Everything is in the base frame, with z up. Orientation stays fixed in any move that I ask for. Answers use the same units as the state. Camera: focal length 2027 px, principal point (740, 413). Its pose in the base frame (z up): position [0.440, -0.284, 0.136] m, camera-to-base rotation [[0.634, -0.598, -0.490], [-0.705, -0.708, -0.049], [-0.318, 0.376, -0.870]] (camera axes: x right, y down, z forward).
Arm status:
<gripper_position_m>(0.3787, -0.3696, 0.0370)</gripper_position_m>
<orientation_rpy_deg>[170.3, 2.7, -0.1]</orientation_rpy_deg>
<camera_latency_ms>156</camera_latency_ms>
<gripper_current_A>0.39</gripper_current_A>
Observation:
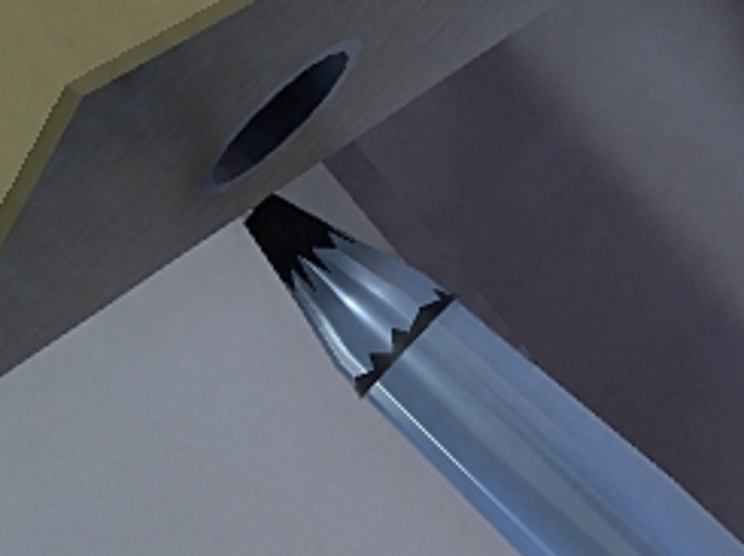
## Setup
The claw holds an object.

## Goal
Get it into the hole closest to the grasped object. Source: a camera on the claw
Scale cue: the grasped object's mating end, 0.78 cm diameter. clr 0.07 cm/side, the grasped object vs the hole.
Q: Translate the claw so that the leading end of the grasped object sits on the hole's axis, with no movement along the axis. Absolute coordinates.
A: (0.3833, -0.3696, 0.0367)
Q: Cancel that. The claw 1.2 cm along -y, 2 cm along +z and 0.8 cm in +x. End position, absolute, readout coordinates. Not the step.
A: (0.3867, -0.3816, 0.0570)
